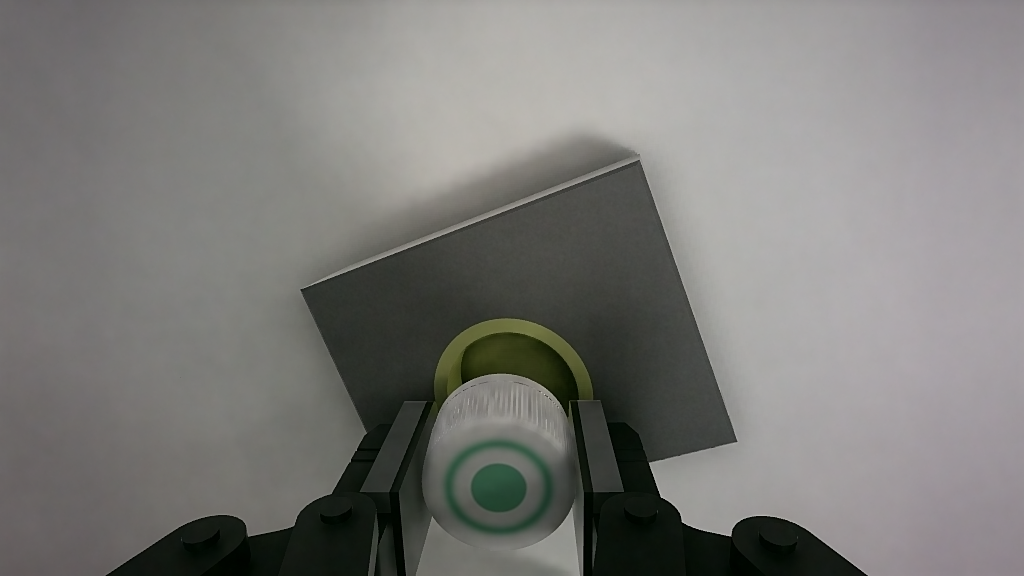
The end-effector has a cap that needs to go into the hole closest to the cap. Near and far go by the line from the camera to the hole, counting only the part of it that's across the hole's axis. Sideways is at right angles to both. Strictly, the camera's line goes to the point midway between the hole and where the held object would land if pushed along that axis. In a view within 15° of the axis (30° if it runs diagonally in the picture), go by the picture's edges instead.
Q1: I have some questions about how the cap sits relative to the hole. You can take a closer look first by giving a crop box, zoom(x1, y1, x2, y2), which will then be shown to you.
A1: zoom(370, 296, 650, 576)
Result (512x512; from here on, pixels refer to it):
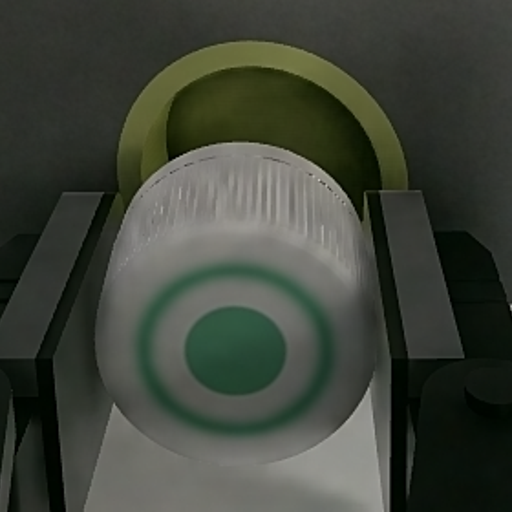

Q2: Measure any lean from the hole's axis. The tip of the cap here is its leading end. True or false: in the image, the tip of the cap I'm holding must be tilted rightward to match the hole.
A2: True

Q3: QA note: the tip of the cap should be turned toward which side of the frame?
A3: Right

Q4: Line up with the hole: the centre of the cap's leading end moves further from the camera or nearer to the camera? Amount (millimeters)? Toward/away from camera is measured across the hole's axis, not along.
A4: nearer, 3.1 mm

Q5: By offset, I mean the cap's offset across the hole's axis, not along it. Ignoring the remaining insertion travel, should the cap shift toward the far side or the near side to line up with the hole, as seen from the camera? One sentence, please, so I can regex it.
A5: It should shift toward the near side.
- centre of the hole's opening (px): (259, 182)
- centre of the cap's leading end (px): (241, 254)
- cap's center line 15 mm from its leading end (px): (236, 326)
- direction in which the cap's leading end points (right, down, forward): [0.02, -0.29, 0.96]
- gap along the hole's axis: 12.7 mm
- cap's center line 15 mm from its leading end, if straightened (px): (211, 321)
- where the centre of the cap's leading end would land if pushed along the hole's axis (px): (262, 207)
